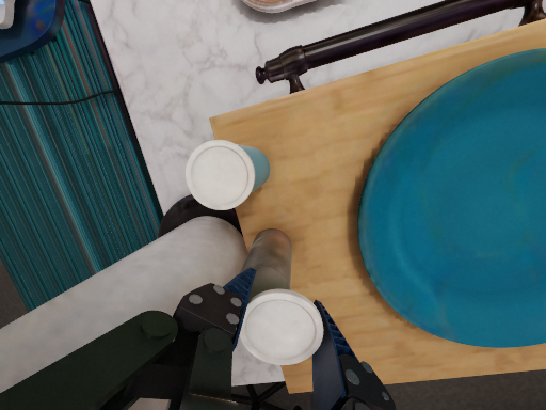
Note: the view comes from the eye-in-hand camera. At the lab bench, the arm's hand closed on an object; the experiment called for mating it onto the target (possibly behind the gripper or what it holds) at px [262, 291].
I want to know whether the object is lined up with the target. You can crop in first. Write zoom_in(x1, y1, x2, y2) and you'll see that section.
zoom_in(210, 180, 400, 370)
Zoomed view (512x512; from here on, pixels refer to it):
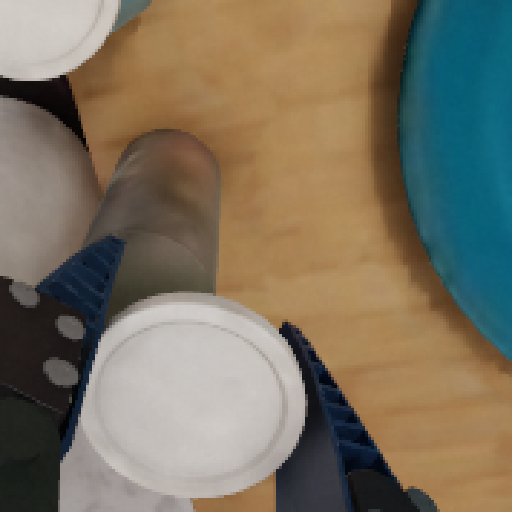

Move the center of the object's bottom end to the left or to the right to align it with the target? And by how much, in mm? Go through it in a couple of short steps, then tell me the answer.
Leading end at (190, 387), target at (140, 300)
Gap along the axis ≈ 37.5 mm
Pushed straight on, it lands at (200, 277)
Its miss has a component of 55.5 px to the right
Scale that way ≈ 3.95 px/mm
Offset = 55.5 / 3.95 = 14.1 mm
Final answer: 14.1 mm left

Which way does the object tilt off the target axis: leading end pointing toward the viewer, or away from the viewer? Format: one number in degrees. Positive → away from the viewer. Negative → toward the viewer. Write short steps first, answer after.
Leading end at (190, 387)
10 mm back along its center line: (187, 428)
If it were straight, that would be at (186, 428)
The difference has a component of 0.1 px toward the viewer
At about 4.74 px/mm, that's 0.1 / 4.74 = 0.0 mm
Its tail end leans asin(0.0 / 10) = 0° that way
Final answer: 0

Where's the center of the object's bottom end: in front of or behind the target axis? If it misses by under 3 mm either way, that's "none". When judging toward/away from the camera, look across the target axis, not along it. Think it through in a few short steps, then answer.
Leading end at (190, 387), target at (140, 300)
Gap along the axis ≈ 37.5 mm
Pushed straight on, it lands at (200, 277)
Its miss has a component of 33.8 px toward the viewer
Scale that way ≈ 3.5 px/mm
Offset = 33.8 / 3.5 = 9.7 mm
Final answer: In front
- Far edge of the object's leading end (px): (174, 475)
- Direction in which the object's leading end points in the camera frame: [0.09, -0.22, 0.97]
